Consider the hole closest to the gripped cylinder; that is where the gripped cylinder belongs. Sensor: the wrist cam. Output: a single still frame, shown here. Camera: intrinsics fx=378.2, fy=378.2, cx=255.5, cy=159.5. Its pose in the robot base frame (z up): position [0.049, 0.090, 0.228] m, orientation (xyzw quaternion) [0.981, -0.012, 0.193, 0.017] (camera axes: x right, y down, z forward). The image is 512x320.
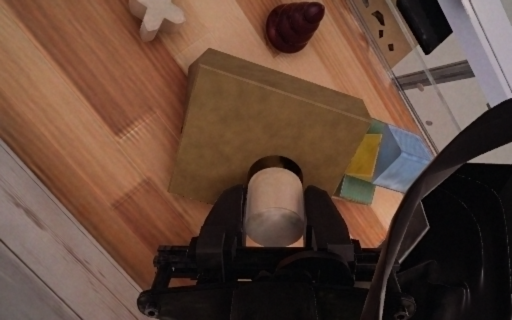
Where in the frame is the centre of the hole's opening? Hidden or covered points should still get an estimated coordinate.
(275, 179)
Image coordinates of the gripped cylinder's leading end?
(275, 187)
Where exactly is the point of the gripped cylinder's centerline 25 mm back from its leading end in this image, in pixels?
(274, 221)
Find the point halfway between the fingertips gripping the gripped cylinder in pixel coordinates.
(274, 202)
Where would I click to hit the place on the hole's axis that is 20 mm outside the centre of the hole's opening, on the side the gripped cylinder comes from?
(274, 201)
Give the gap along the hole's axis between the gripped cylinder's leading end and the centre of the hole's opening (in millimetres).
4 mm
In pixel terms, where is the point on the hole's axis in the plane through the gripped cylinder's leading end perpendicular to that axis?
(274, 184)
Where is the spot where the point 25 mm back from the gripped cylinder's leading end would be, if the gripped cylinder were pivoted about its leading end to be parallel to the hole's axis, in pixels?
(274, 217)
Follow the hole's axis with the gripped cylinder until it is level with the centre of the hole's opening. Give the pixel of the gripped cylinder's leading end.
(275, 183)
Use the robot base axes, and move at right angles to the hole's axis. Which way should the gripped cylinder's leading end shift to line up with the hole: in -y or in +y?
+y
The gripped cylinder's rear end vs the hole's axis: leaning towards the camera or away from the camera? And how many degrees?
Away, 7°
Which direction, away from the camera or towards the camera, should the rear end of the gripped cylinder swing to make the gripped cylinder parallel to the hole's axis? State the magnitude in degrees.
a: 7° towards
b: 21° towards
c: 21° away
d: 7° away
a
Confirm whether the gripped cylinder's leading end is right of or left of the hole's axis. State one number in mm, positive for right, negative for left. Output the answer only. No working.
0
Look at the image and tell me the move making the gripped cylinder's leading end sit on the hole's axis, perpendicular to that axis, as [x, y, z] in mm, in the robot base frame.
[-0.5, 2.0, 0.9]
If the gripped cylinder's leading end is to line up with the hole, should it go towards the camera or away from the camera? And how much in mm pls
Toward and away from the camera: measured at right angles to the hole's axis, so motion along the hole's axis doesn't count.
Towards, 2 mm
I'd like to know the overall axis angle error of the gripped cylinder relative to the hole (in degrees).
7°
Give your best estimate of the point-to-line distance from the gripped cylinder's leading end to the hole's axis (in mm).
2 mm
